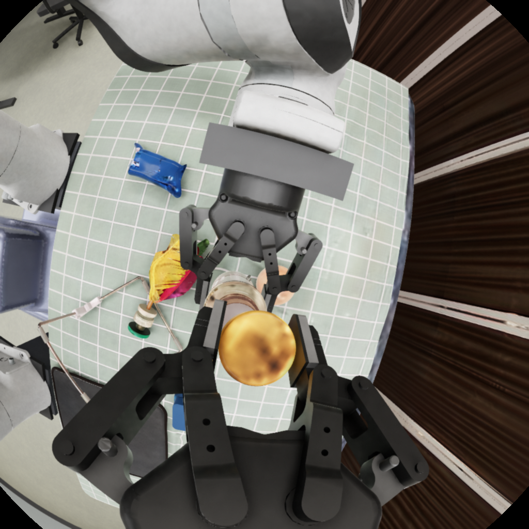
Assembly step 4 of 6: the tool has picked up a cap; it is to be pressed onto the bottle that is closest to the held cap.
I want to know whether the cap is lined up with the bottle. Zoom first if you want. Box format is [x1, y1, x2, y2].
[180, 280, 330, 430]
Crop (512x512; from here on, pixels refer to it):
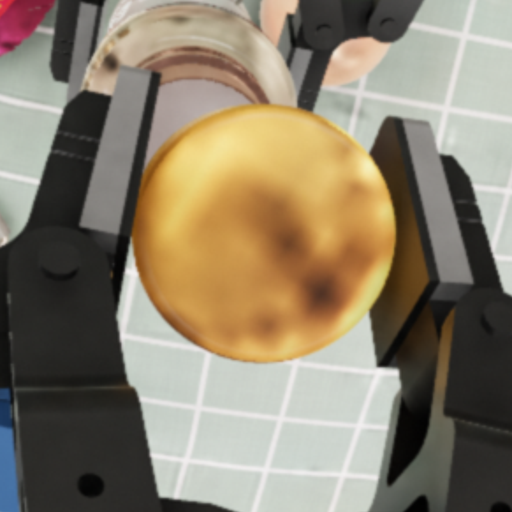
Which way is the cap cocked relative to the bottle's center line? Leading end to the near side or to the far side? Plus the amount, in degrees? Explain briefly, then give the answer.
Leading end at (253, 224)
10 mm back along its center line: (262, 232)
If it were straight, that would be at (259, 248)
The difference has a component of 14.7 px to the near side
At about 5.97 px/mm, that's 14.7 / 5.97 = 2.5 mm
Its rear end leans asin(2.5 / 10) = 14° that way, so its leading end points to the far side
So: 14° to the far side
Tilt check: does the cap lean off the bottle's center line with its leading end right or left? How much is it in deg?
4° left
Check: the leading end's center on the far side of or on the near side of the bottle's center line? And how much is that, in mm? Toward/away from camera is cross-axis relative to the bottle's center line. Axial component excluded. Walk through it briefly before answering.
Leading end at (253, 224), bottle at (193, 159)
Gap along the axis ≈ 34.4 mm
Pushed straight on, it lands at (237, 163)
Its miss has a component of 10.1 px to the far side
Scale that way ≈ 4.67 px/mm
Offset = 10.1 / 4.67 = 2.2 mm
So: 2.2 mm to the far side
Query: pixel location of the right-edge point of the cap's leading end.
(369, 201)
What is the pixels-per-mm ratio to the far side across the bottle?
4.7
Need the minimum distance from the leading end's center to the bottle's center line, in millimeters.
8.8
